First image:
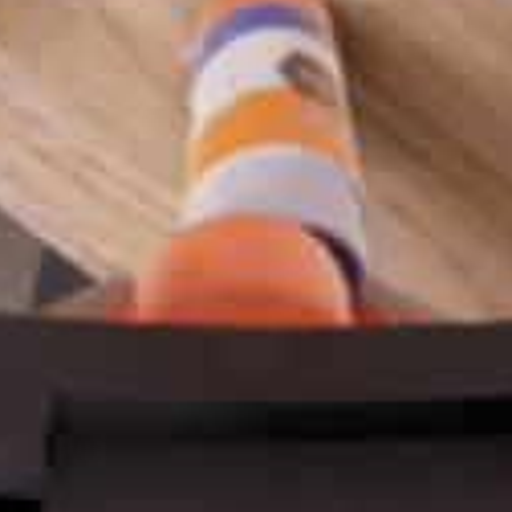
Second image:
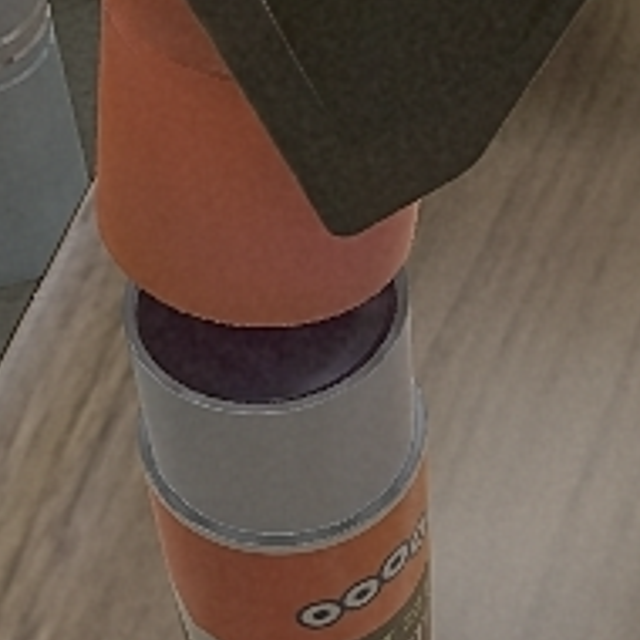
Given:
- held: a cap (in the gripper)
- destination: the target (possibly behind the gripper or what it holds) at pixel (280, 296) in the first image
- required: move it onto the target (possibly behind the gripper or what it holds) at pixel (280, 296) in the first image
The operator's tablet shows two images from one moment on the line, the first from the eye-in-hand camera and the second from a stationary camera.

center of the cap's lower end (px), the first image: [242, 306]
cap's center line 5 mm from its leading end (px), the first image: [242, 321]
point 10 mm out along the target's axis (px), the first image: [282, 337]
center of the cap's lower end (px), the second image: [254, 210]
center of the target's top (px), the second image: [263, 295]
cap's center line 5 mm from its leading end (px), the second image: [258, 167]
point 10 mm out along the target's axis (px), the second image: [253, 217]
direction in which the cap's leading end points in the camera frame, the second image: [-0.01, 0.71, 0.71]
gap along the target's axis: 5.0 mm
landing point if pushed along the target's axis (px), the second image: [259, 248]
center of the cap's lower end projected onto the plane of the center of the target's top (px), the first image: [242, 286]

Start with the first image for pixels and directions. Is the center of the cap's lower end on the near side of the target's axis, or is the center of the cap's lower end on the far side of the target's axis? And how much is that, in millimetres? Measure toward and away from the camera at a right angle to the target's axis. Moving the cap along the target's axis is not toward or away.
1.8 mm to the near side

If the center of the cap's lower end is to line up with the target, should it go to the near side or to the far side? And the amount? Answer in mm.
1.8 mm to the far side

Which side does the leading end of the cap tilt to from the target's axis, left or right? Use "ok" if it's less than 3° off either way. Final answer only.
ok

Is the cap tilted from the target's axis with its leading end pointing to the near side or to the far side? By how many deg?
10° to the far side

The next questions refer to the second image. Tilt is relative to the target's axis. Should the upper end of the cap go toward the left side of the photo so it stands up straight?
Yes

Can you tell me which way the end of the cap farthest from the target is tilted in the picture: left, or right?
Right
